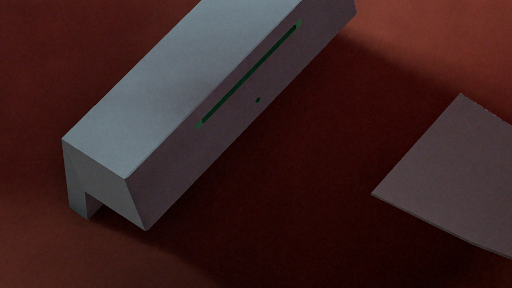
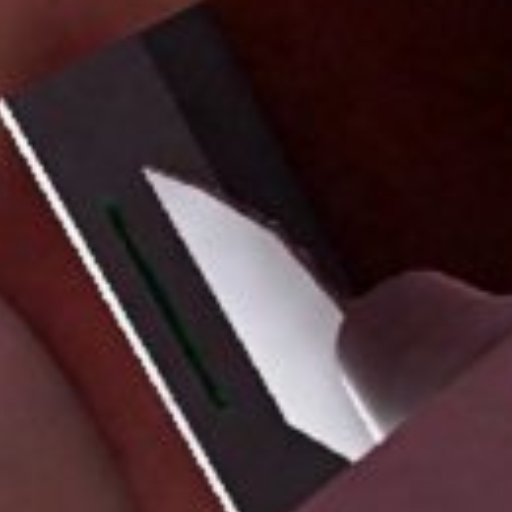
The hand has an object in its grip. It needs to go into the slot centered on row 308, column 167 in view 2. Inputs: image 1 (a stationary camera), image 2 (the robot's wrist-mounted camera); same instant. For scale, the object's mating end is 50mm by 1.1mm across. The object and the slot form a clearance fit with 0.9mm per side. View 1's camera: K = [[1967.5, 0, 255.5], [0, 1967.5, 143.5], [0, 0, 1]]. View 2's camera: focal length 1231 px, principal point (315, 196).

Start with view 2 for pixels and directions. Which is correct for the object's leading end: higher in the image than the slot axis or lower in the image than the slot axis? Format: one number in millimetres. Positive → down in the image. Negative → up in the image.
-9.6
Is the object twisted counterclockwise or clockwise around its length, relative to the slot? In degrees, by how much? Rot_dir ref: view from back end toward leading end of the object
counterclockwise, 1 deg
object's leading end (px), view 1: (416, 143)
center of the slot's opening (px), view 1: (249, 73)
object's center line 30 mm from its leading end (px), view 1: (487, 183)
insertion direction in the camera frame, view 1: [-0.74, -0.45, 0.50]
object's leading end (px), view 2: (219, 296)
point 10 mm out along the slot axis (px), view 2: (175, 313)
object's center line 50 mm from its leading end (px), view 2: (303, 336)
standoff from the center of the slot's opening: 67.2 mm
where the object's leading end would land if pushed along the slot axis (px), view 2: (154, 264)
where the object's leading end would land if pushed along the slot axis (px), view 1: (268, 59)
